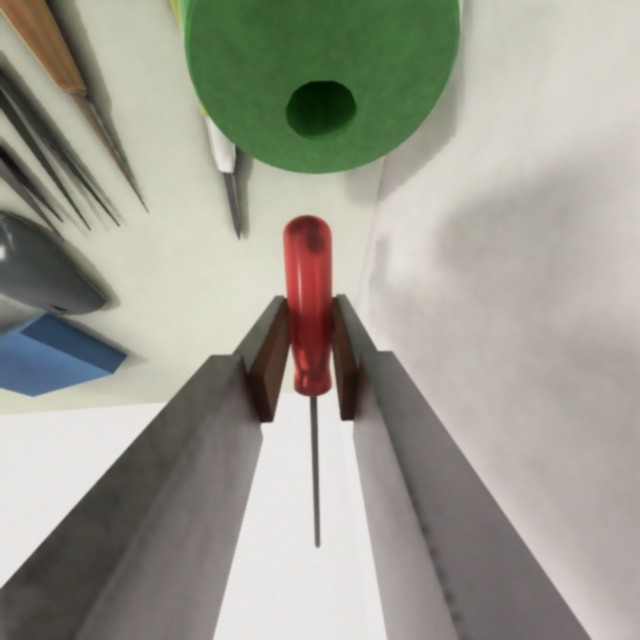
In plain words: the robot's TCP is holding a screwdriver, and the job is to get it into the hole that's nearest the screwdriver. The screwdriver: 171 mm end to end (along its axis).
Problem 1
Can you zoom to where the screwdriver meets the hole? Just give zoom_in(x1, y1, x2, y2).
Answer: zoom_in(130, 10, 510, 390)
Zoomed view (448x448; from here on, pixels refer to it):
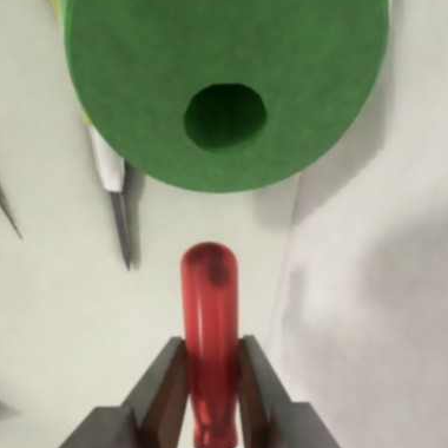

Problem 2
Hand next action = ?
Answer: Shift the screwdriver 6 mm right and 5 mm towards the camera. Then guide it straight in.

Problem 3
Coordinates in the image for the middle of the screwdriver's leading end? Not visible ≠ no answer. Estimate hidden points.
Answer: (208, 243)

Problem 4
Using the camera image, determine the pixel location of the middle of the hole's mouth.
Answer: (225, 124)

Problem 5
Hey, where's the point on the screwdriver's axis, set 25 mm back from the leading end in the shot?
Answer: (211, 327)

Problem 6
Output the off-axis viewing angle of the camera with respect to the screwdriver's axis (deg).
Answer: 74.6

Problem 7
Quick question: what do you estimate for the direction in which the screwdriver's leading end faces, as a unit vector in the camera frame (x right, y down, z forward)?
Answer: [-0.02, -0.97, -0.23]

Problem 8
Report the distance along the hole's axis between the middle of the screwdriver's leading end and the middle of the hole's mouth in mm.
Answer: 26 mm

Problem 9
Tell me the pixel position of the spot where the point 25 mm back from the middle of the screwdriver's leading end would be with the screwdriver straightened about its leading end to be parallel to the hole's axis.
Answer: (212, 327)

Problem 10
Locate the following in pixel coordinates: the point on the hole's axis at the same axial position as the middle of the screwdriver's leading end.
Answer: (228, 237)

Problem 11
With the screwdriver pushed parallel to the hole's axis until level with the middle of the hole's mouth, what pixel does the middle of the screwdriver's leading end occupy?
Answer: (204, 139)
